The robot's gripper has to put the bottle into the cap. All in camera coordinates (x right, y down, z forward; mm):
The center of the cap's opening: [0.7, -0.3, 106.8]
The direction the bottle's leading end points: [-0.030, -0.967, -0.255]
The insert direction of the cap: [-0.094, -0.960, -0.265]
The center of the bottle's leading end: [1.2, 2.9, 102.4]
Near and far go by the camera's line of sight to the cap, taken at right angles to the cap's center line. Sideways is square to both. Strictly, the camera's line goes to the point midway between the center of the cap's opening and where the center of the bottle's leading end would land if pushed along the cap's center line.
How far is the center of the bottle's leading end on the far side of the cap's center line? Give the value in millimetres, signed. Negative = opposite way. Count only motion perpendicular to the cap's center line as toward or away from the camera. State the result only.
-5

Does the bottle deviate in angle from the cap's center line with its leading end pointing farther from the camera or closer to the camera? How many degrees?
Farther, 1°

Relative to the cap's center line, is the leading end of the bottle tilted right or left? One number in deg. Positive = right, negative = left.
4
